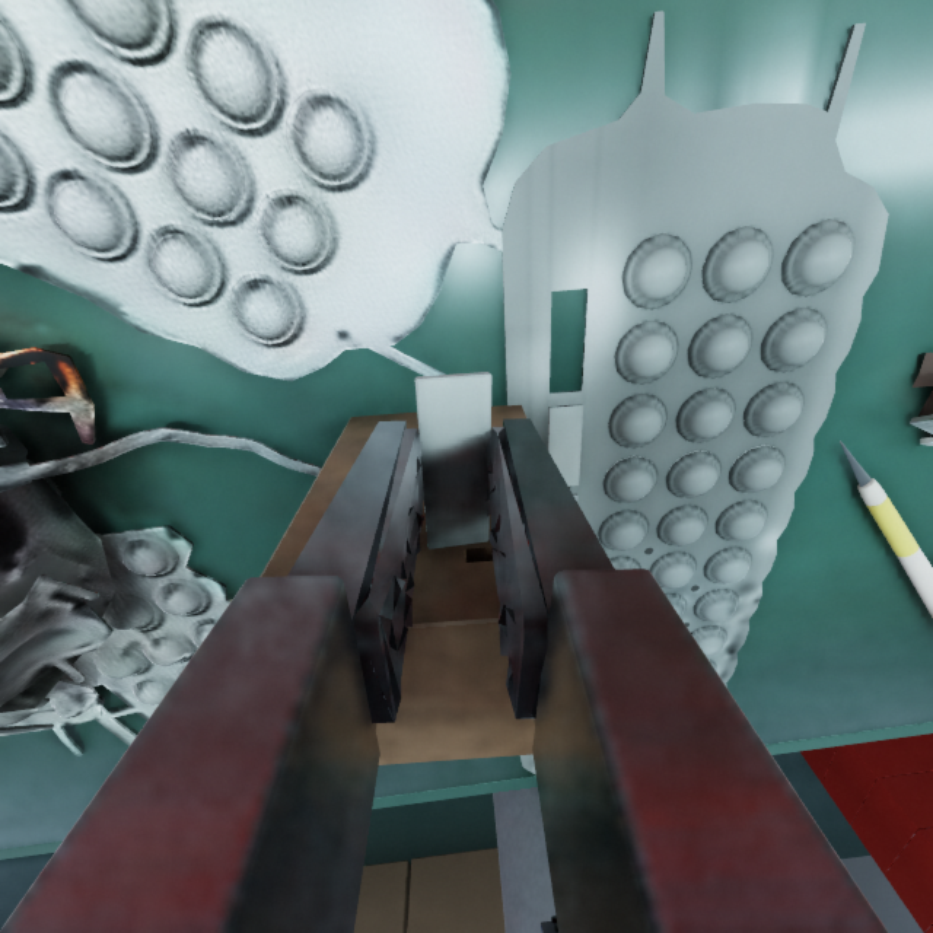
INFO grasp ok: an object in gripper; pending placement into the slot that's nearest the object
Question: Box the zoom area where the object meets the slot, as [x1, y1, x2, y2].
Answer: [320, 360, 570, 610]
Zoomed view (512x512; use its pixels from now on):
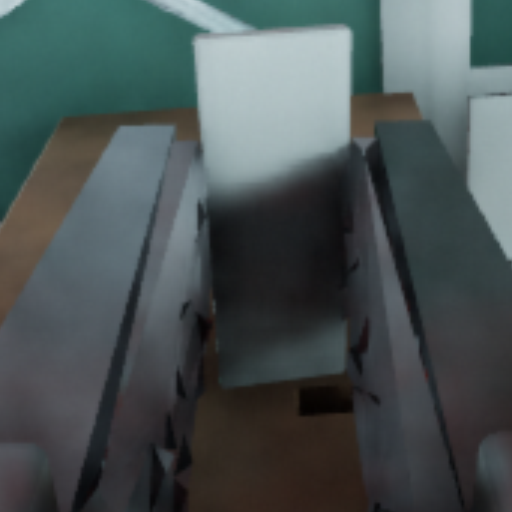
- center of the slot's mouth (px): [371, 396]
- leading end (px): [282, 376]
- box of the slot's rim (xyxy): [293, 377, 452, 416]
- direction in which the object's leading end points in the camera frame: [0.01, 0.87, 0.50]
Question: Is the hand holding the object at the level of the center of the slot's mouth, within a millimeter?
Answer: yes
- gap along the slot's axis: 0.3 mm
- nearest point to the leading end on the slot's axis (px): [371, 393]
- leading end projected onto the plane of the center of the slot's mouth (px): [283, 379]
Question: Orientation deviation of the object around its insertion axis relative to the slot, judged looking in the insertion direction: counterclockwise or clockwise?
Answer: counterclockwise
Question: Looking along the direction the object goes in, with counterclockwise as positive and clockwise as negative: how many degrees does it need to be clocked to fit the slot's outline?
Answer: -9°
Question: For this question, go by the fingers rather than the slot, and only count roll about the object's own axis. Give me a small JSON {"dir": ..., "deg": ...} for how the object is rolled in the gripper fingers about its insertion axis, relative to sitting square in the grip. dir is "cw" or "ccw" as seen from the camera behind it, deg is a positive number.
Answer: {"dir": "ccw", "deg": 10}
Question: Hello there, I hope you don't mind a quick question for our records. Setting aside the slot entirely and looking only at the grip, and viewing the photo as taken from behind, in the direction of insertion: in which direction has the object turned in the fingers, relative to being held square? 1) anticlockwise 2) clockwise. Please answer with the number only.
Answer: 1
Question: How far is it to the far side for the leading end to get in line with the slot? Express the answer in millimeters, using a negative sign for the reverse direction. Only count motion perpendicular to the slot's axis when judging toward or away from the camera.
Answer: -3.1
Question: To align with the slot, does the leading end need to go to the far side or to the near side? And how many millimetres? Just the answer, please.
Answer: near side, 3.1 mm
